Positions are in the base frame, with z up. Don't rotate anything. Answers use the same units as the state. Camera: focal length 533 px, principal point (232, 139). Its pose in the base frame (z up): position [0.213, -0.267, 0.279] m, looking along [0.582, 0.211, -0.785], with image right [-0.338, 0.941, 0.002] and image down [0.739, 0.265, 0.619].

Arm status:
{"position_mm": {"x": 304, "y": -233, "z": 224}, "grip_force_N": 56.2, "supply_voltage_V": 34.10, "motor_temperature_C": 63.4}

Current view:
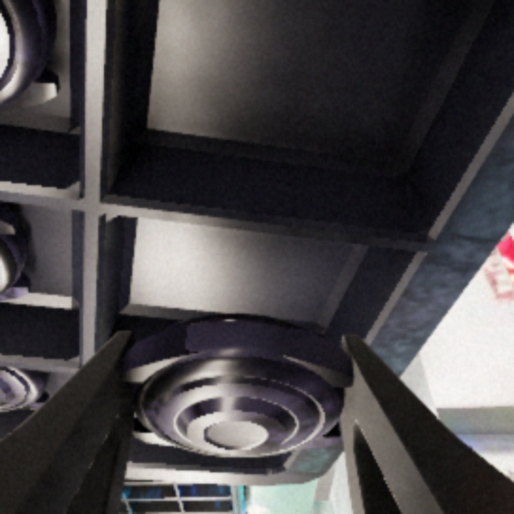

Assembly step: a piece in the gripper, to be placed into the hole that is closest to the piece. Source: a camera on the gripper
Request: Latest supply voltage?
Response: 34.10 V
